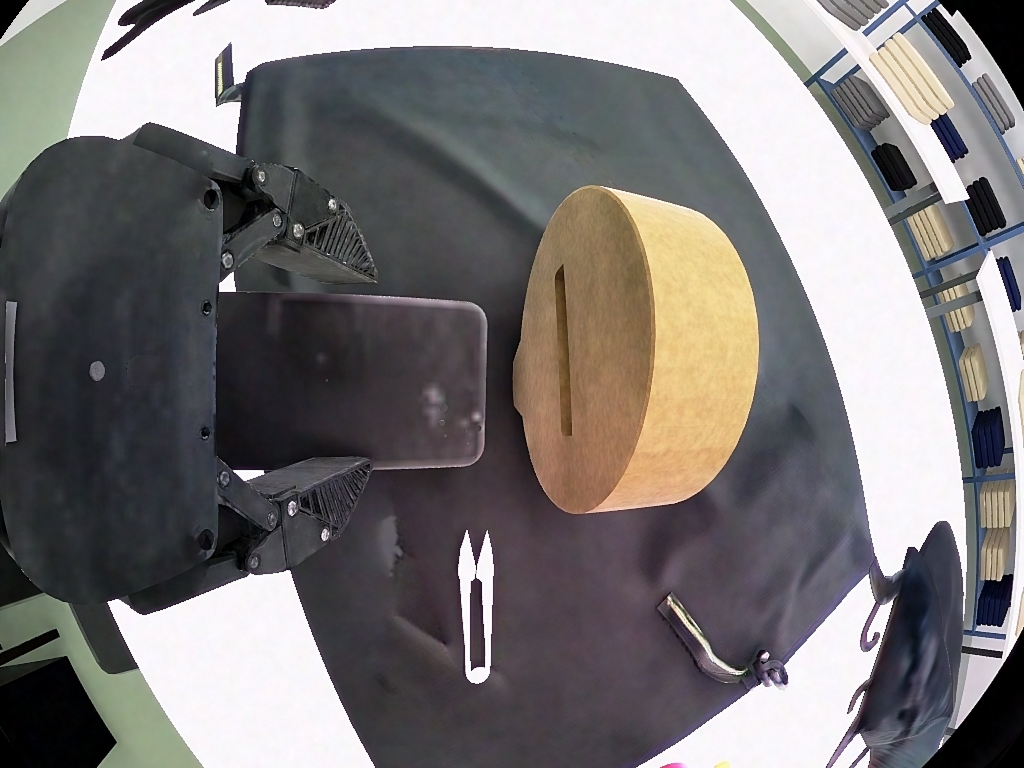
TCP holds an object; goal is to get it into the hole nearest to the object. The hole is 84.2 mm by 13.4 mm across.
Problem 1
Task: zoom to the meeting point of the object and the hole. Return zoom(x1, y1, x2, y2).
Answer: zoom(110, 10, 720, 620)
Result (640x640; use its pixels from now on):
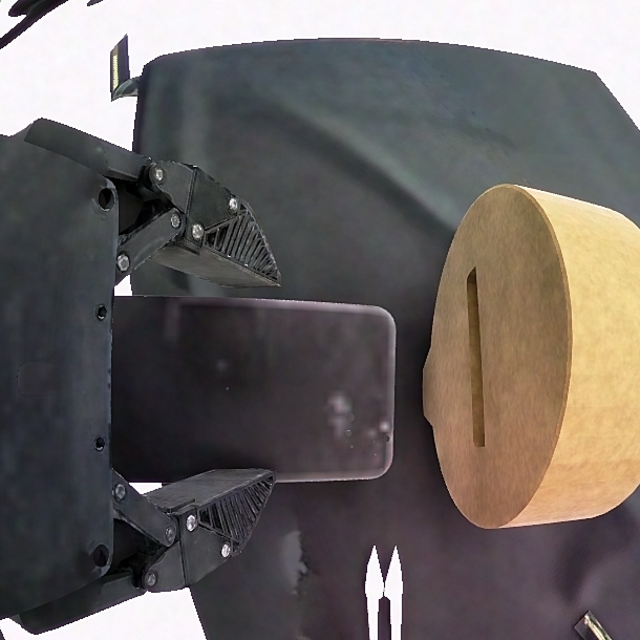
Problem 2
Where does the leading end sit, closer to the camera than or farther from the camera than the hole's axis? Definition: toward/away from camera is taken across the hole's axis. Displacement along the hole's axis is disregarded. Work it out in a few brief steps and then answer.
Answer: Leading end at (391, 393), hole at (475, 354)
Gap along the axis ≈ 35.2 mm
Pushed straight in, it lands at (463, 395)
Its miss has a component of 10.4 px farther from the camera
Scale that way ≈ 0.75 px/mm
Offset = 10.4 / 0.75 = 13.9 mm
=> Farther
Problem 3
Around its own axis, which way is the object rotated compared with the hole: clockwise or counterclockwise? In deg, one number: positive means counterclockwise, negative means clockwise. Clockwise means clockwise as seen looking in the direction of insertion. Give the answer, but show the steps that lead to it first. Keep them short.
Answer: Across its leading end, its midline runs from (390, 464) to (394, 320)
Matched to the hole, that would run from (395, 466) to (389, 323)
So it's rolled about 12° clockwise
=> -12
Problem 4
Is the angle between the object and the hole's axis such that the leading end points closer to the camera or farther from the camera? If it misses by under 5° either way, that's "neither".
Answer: Farther
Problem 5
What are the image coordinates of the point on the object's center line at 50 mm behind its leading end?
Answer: (283, 391)
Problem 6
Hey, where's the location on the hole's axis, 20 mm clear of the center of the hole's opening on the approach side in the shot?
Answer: (433, 352)
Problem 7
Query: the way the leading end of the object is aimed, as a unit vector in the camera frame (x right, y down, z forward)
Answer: [0.92, 0.01, 0.39]
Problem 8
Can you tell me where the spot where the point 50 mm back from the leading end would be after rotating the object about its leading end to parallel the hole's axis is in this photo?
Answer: (283, 389)
